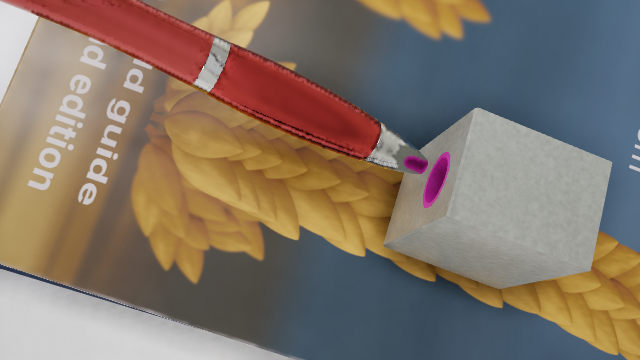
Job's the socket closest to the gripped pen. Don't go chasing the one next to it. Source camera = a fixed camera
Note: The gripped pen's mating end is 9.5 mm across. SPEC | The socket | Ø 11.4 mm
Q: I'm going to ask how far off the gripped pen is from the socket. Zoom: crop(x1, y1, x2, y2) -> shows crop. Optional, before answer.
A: crop(270, 30, 500, 260)
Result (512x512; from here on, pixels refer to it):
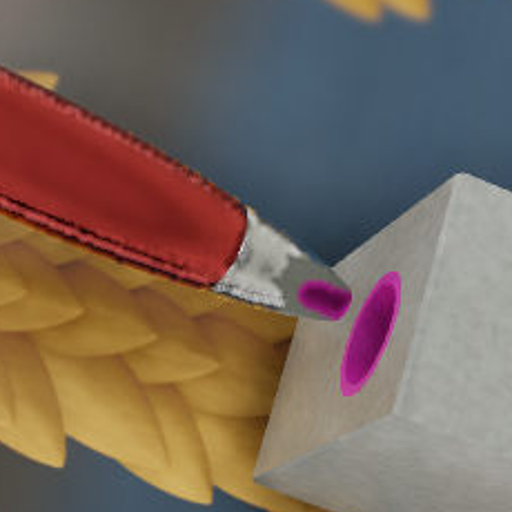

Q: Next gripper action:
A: Swing the gripped pen's rear end 4 deg down in the image and 12 deg away from the camera, pivoting on its leading end. Move the gripped pen 1.8 mm down in the image and 2.9 mm towards the camera. Then push it straight in.

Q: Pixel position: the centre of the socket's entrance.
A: [369, 333]

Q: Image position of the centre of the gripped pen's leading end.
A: [342, 304]

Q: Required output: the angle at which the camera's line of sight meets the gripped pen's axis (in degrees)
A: 62 deg

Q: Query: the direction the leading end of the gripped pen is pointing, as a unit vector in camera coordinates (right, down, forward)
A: [0.85, 0.38, 0.35]

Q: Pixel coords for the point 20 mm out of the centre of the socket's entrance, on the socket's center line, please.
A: [191, 264]

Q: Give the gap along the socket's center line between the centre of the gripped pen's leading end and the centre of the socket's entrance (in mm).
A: 3.1 mm

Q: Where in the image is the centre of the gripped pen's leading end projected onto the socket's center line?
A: [342, 323]

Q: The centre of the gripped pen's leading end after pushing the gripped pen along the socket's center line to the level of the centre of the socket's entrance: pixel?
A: [368, 315]

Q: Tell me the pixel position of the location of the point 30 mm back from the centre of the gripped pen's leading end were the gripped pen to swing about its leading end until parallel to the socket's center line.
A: [75, 201]
